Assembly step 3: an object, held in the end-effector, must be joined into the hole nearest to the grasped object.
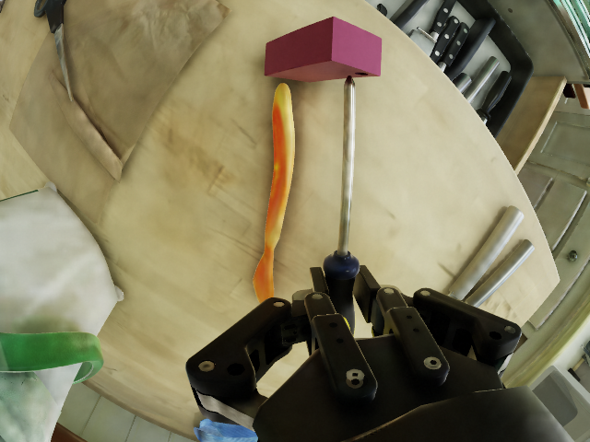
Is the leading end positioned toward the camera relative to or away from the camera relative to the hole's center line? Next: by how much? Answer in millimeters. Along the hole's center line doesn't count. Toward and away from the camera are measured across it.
Can't tell exactly from this view: somewhere between 3.0 mm toward and 9.0 mm away. A closer look or another angle would help.
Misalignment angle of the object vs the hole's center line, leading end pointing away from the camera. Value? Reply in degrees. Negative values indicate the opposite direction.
0
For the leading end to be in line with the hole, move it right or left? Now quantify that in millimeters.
right, 6.0 mm
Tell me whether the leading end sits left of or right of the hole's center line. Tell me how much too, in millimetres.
left, 6.0 mm
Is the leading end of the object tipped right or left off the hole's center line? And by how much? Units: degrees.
left, 3 degrees
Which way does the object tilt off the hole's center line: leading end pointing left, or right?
left
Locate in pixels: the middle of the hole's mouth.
x=361, y=73
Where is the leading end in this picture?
x=349, y=75
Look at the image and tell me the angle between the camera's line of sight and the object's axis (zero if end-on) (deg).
78 degrees
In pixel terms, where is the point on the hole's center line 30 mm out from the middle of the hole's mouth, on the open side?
x=357, y=130
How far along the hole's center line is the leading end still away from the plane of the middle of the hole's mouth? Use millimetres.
1.6 mm
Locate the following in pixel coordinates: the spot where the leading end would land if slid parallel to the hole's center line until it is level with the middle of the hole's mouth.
x=349, y=72
